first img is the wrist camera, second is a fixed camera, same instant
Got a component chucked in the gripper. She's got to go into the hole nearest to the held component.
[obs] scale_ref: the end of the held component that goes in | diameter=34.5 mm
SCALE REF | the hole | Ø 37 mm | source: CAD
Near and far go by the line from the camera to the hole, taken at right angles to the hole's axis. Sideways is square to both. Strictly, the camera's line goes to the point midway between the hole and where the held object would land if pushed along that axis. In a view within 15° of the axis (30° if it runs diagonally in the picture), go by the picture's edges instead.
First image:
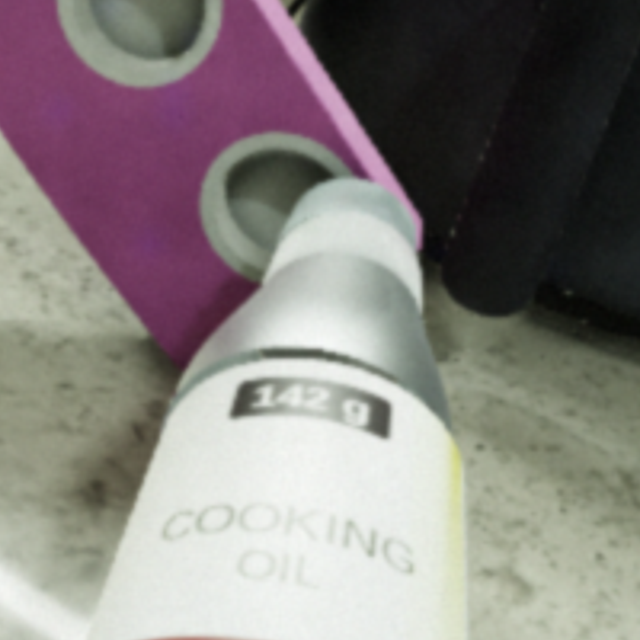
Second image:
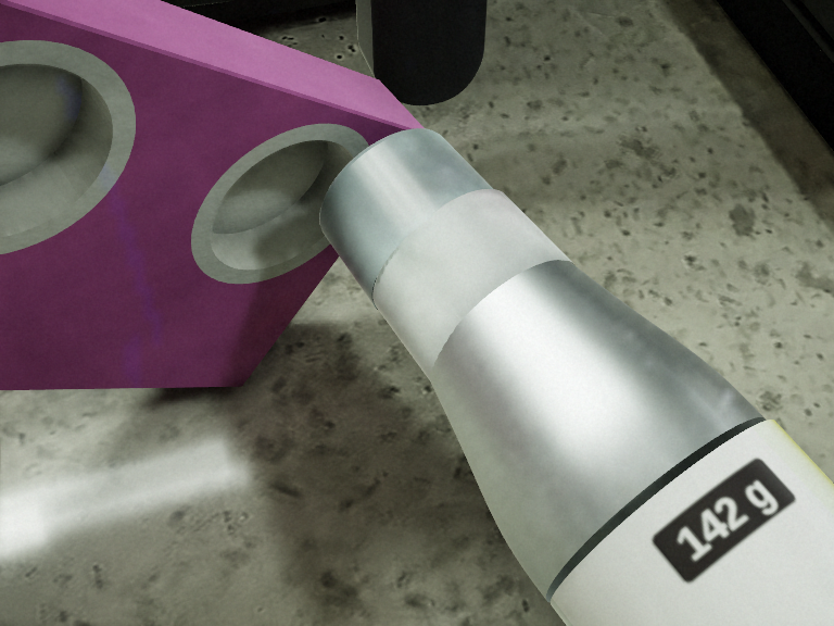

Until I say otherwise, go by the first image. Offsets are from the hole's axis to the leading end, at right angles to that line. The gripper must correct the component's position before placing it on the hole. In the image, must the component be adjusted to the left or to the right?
To the left
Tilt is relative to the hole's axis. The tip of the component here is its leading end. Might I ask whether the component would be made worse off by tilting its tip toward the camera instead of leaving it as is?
Yes
